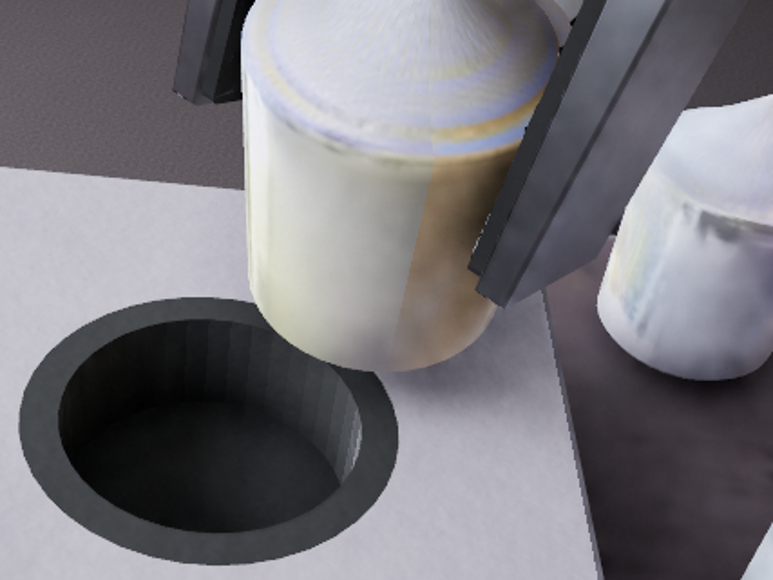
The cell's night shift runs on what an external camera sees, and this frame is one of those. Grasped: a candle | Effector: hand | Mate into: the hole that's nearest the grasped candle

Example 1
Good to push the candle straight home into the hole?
Not yet. Swing the candle's upper end 2° right and 9° farther from the camera, pivoting on its bottom. Shift the candle 19.1 mm left and 20.3 mm closer to the camera. Then push it straight in.
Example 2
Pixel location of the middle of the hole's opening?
[211, 417]
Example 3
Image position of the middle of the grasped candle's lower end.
[372, 284]
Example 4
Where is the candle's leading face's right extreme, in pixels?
[493, 297]
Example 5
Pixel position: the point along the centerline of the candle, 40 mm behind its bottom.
[412, 23]
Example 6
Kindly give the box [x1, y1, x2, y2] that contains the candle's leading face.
[252, 199, 492, 378]
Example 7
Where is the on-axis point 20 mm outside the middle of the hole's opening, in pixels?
[220, 296]
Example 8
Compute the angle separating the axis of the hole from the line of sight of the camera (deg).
46°
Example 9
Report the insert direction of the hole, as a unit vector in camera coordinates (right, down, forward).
[-0.09, 0.65, 0.75]
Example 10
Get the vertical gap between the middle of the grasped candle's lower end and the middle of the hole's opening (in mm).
9.5 mm
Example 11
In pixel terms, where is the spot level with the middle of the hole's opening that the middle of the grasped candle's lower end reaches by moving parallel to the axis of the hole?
[362, 337]
